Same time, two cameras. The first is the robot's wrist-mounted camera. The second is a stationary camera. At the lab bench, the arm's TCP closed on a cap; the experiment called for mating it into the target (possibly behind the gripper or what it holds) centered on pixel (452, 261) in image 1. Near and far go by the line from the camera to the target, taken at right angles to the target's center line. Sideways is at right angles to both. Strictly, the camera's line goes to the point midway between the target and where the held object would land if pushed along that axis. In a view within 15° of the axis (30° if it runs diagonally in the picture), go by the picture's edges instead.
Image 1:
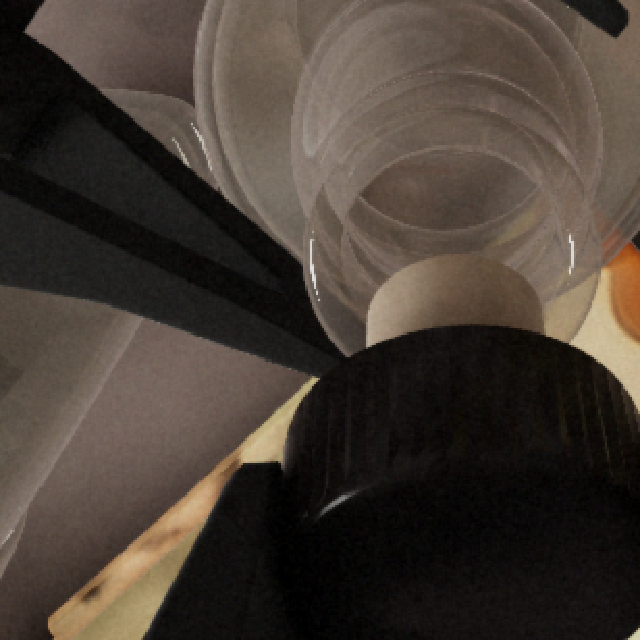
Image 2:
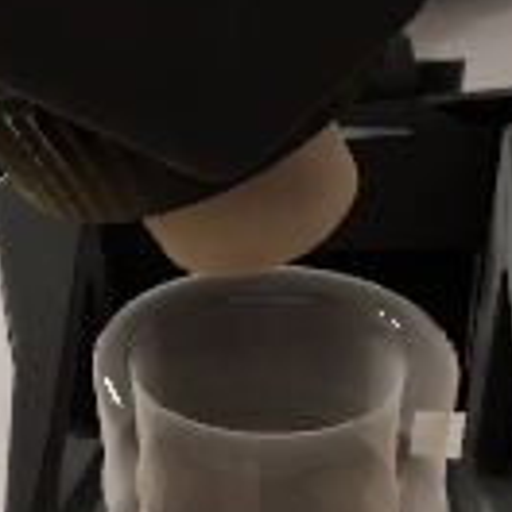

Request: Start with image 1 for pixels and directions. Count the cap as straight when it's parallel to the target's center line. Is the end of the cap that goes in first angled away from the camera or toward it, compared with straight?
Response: toward
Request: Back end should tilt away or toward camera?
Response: toward
